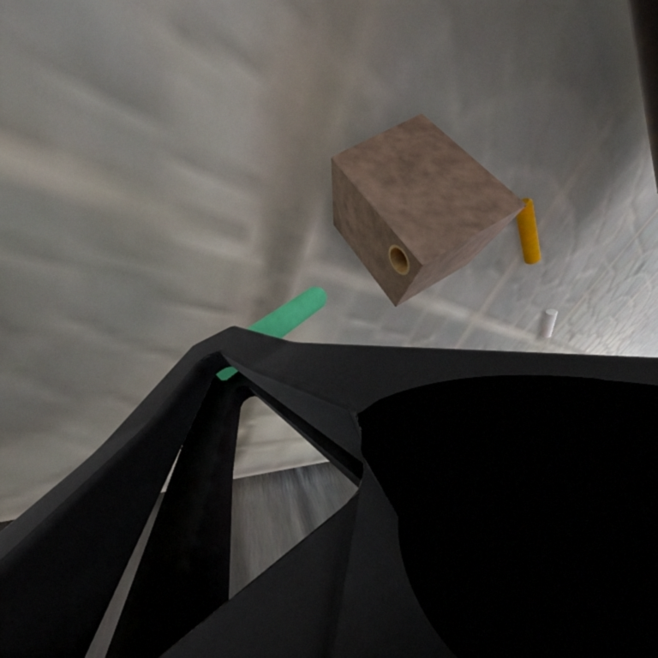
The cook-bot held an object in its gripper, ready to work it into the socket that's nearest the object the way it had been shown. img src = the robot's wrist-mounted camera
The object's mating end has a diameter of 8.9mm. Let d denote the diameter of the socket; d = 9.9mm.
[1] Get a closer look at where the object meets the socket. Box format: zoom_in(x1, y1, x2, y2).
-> zoom_in(180, 170, 410, 400)
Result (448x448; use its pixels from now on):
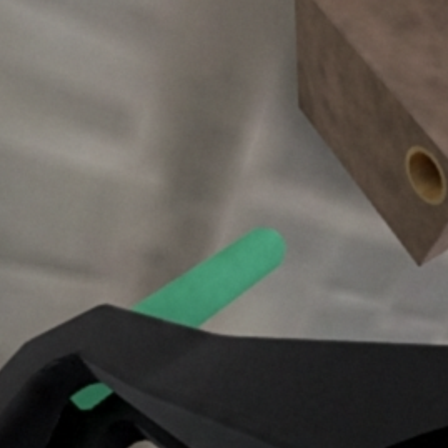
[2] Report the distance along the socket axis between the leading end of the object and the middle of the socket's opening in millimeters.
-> 31 mm
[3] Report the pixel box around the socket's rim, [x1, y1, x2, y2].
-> [408, 151, 442, 199]
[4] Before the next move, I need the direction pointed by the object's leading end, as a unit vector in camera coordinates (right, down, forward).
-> [0.71, -0.57, 0.40]
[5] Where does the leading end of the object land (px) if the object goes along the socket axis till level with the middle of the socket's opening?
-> (406, 168)
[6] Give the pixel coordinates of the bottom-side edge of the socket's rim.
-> (436, 199)
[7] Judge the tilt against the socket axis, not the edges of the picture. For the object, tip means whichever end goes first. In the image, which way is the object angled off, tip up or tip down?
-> Tip up
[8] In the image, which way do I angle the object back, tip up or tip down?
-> Tip down
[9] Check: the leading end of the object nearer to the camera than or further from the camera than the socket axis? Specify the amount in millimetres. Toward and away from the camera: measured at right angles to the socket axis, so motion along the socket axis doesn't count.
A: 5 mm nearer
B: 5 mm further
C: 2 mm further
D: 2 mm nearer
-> B
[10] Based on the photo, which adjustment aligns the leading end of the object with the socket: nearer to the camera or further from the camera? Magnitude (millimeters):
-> Nearer, 5 mm
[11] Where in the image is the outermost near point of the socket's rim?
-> (438, 169)
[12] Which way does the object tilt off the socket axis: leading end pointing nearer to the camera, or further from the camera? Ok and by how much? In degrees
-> Further, 19°
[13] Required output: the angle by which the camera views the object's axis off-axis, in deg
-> 62°
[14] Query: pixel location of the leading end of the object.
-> (276, 240)
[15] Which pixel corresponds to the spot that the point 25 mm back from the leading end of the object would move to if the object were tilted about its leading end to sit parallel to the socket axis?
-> (163, 304)
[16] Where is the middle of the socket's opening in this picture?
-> (424, 176)
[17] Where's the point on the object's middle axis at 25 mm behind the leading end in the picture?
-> (171, 314)
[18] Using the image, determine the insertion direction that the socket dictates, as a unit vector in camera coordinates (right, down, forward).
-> [0.86, -0.50, 0.11]
